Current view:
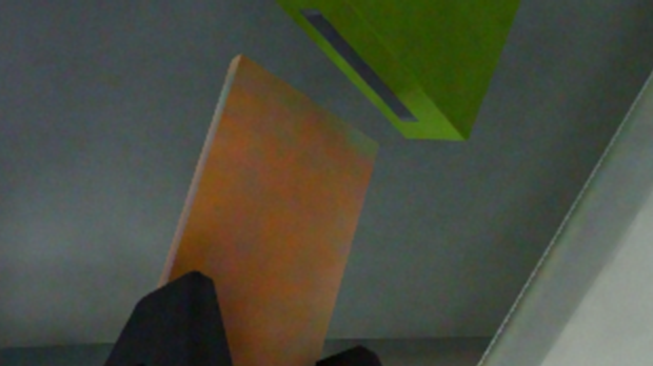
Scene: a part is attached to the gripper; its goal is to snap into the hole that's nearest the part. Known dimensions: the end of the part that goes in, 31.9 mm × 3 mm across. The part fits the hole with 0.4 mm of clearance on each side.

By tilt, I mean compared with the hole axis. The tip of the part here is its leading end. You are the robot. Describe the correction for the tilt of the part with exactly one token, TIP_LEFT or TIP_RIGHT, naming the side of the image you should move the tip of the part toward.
TIP_RIGHT
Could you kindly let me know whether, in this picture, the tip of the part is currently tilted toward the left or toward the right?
The tip is tilted toward the left.
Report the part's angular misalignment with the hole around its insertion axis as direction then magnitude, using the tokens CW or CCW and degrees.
CCW 16
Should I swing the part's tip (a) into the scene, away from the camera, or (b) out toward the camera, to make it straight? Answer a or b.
b
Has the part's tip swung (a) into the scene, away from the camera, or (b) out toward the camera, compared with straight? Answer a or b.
a
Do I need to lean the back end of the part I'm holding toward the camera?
No.
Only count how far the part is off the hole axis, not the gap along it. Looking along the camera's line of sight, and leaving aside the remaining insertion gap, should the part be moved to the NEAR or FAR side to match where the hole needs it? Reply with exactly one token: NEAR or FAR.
FAR
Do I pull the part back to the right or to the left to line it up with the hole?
right
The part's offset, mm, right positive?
-6.7 mm
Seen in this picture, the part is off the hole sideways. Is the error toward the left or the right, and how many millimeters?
Toward the left, 6.7 mm
